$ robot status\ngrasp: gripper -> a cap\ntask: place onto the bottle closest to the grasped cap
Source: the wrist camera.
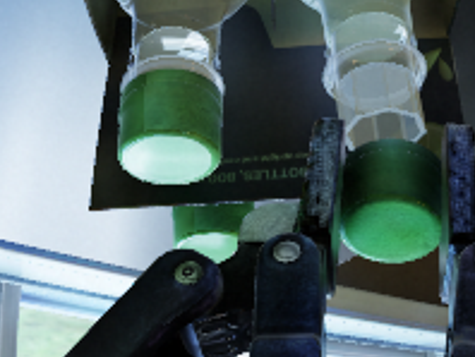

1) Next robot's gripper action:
Swing the cap's tail end 8 degrees to the right and 15 degrees further from the camera, pivoting on its leading end. Shift the cap 8 mm nearer to the camera. Then slide it straight on.

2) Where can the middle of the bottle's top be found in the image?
(383, 132)

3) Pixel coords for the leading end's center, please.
(392, 176)

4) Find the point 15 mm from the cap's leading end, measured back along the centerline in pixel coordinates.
(390, 223)

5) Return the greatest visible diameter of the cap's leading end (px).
106 px

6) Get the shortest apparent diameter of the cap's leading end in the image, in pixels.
73 px

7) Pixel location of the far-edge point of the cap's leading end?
(395, 211)

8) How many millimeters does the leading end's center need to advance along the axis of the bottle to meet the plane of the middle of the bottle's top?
8 mm

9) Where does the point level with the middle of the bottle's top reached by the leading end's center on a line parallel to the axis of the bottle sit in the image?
(388, 150)

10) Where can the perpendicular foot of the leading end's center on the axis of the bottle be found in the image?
(387, 160)
